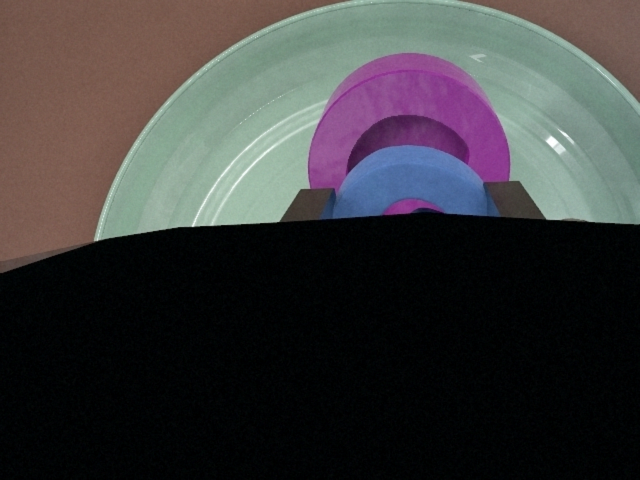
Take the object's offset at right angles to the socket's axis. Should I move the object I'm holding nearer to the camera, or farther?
I should move it farther.

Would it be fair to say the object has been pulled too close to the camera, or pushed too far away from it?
pulled
